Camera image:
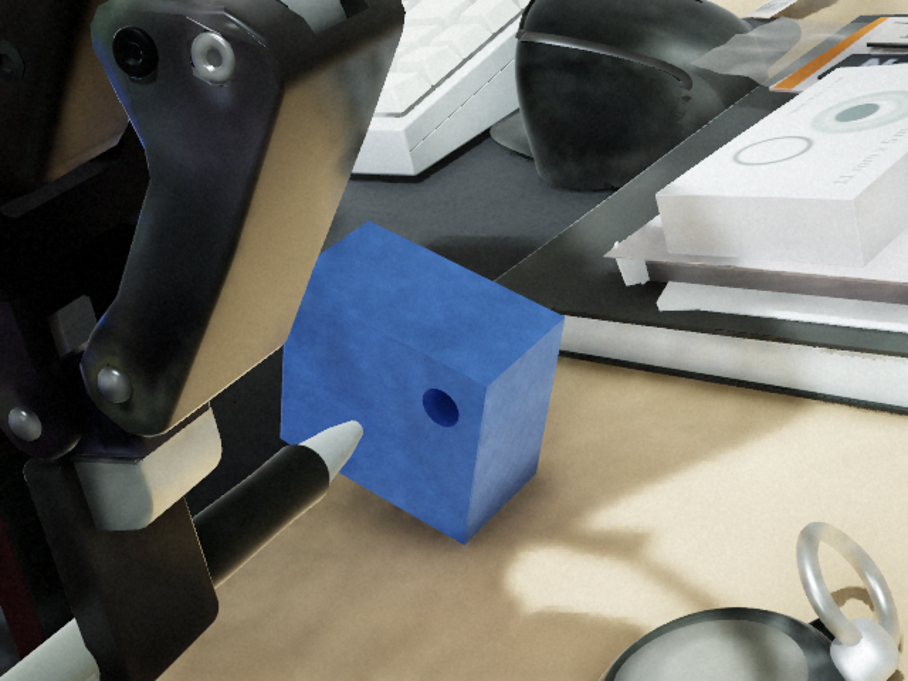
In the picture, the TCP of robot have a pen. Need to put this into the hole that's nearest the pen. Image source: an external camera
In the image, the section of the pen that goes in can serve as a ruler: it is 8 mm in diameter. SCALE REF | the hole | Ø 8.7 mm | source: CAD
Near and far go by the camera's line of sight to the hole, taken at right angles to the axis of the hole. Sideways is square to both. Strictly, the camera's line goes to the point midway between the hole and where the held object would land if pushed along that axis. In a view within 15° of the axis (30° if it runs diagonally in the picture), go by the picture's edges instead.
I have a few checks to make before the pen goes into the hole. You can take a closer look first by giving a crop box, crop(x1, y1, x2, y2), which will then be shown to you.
crop(240, 280, 540, 580)
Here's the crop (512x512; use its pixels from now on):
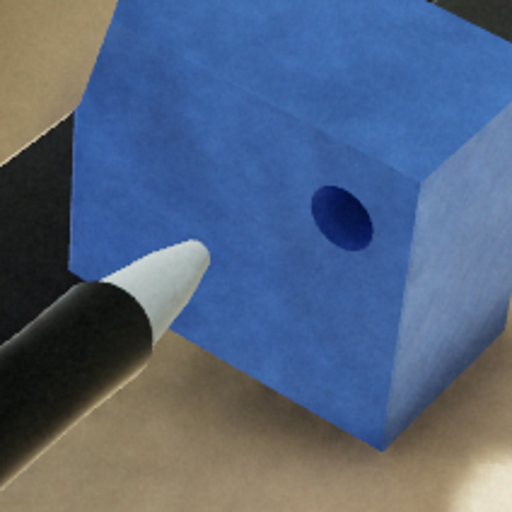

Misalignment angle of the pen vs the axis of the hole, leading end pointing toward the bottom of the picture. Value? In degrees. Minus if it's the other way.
0

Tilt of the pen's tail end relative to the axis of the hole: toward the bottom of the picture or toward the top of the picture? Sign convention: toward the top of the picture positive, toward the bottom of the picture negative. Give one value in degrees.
0

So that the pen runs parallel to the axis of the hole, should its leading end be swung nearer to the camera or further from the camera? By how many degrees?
Nearer, 10°

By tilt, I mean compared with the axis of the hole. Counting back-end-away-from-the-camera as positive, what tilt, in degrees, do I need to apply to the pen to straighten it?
10 degrees

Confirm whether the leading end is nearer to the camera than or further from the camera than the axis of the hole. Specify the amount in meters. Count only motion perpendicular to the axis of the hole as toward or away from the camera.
Further, 0.001 m

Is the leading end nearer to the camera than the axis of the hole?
No

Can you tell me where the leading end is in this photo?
(196, 255)

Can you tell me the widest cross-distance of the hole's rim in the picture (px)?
76 px

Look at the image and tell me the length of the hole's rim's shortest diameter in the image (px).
49 px

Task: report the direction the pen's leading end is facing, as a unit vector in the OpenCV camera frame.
[0.47, -0.38, 0.80]

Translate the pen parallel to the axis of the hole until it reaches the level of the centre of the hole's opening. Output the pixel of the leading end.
(294, 172)

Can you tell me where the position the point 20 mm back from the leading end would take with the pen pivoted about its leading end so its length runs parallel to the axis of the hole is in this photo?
(79, 353)
